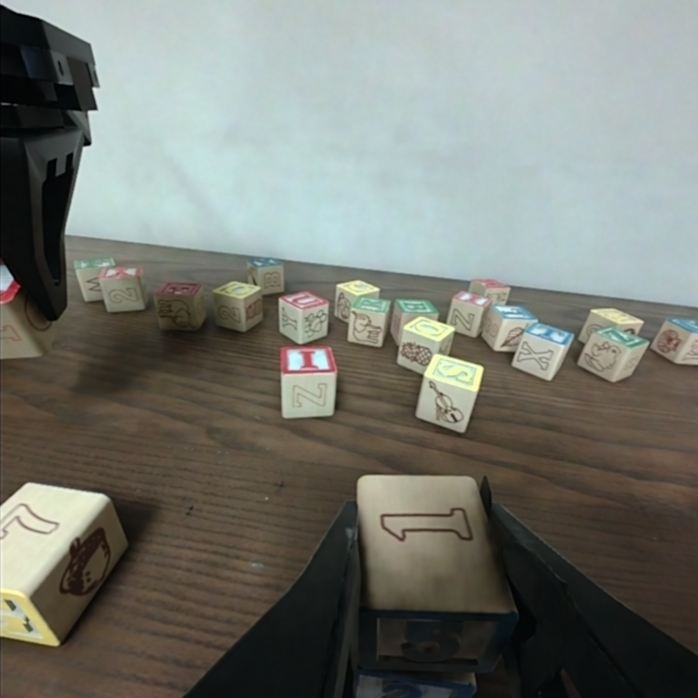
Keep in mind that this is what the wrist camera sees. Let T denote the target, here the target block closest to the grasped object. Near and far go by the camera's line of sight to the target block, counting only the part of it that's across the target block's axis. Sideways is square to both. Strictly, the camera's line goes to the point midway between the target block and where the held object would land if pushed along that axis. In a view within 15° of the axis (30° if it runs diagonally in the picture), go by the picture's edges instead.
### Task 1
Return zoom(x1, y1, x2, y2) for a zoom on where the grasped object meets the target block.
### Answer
zoom(280, 408, 570, 698)
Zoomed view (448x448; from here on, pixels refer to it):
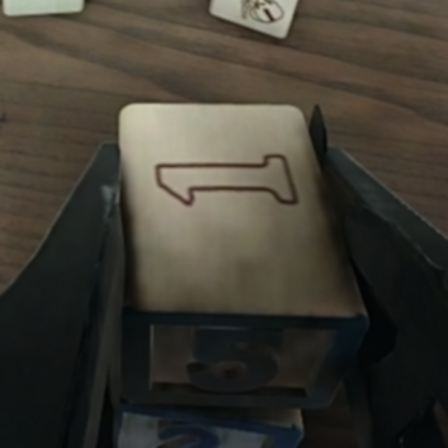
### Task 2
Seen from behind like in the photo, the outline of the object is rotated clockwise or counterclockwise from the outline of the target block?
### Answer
counterclockwise
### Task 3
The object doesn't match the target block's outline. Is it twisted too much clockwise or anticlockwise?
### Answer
anticlockwise
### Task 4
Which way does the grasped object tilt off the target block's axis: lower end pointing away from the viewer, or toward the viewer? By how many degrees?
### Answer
5° away
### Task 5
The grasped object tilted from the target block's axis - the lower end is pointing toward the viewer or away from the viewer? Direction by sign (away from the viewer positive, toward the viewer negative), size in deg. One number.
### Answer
5
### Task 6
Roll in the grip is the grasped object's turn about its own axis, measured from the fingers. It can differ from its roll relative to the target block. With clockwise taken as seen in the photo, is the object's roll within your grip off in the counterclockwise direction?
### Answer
Yes
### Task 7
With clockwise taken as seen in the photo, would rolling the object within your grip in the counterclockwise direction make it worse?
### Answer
Yes
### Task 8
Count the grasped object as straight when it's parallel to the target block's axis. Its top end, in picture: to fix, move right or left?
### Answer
right
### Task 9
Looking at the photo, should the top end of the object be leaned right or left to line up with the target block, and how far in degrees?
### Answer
Right, 5°
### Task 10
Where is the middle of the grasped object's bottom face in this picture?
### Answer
(210, 291)
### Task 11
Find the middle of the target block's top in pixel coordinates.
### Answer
(203, 302)
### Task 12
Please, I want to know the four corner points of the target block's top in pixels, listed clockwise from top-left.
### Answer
(127, 206), (269, 226), (305, 432), (115, 402)
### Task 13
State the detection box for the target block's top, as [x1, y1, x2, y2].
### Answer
[115, 206, 305, 432]
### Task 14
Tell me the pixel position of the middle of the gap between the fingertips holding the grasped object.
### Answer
(215, 176)
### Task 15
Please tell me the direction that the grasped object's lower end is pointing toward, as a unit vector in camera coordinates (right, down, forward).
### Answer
[0.04, 0.85, 0.52]
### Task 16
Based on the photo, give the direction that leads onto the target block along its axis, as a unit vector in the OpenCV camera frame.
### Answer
[-0.08, 0.87, 0.49]
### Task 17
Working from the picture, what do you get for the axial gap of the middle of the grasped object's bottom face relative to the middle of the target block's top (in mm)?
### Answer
4
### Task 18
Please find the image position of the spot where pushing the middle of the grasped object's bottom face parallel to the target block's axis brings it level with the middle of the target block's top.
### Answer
(206, 302)
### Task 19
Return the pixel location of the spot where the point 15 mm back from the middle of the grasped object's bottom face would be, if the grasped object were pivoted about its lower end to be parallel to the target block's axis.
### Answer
(227, 242)
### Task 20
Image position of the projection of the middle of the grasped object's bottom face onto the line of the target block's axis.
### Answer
(206, 291)
